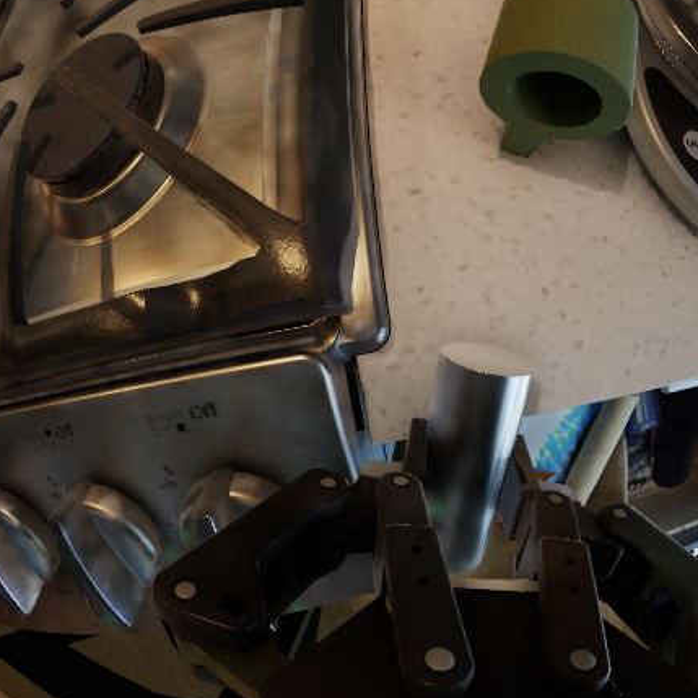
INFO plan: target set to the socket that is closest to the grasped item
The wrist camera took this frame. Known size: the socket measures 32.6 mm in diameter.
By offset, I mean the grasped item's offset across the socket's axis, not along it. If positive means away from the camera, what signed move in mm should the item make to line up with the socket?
-14.6 mm
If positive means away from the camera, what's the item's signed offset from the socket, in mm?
+14.6 mm
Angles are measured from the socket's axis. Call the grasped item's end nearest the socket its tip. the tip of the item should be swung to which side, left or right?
left
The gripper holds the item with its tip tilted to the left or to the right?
The tip is tilted to the right.
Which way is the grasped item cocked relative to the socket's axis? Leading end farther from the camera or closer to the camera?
closer
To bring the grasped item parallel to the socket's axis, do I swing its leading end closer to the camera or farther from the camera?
farther
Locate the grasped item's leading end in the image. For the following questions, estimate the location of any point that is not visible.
x=488, y=357
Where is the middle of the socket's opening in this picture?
x=554, y=101
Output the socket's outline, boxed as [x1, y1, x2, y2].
[507, 71, 602, 127]
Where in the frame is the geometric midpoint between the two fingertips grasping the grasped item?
x=463, y=449
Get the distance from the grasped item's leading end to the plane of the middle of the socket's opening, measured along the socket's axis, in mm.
88.3
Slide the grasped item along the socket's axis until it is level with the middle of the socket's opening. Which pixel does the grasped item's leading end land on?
x=535, y=120
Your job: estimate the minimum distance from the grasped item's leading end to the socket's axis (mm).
15.5
